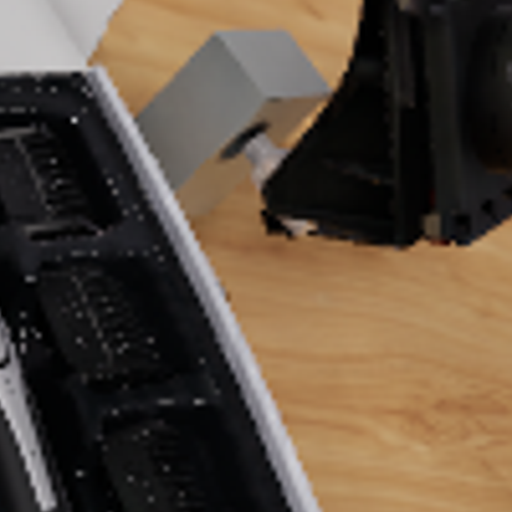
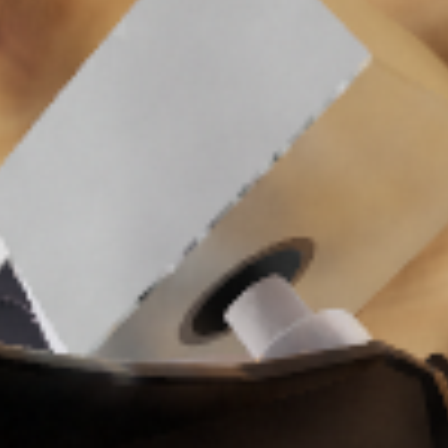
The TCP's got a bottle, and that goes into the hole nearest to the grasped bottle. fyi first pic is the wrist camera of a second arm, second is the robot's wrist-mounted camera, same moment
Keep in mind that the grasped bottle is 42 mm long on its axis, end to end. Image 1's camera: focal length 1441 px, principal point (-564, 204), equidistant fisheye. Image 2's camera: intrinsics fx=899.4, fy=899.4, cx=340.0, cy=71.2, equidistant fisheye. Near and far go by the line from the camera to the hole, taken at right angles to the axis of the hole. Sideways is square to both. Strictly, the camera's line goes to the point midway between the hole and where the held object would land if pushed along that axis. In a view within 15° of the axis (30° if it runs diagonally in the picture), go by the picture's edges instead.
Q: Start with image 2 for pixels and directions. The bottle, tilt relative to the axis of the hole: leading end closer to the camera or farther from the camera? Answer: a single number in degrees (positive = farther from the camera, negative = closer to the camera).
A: 3
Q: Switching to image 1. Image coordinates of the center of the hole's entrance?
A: (243, 141)
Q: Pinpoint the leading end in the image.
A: (252, 142)
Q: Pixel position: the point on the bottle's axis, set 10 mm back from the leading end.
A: (267, 161)
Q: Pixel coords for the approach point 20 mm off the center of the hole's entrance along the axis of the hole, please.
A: (271, 180)
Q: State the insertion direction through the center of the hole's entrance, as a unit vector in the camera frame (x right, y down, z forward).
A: [-0.36, -0.79, 0.49]
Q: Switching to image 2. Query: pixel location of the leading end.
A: (255, 299)
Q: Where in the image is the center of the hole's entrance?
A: (247, 293)
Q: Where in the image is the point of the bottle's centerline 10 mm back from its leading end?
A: (291, 345)
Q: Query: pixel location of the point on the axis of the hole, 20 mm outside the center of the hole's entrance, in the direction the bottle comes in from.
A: (319, 386)
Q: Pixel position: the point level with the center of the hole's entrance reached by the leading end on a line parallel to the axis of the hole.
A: (246, 287)
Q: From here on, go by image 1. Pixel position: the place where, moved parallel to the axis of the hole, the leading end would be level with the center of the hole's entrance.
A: (249, 137)
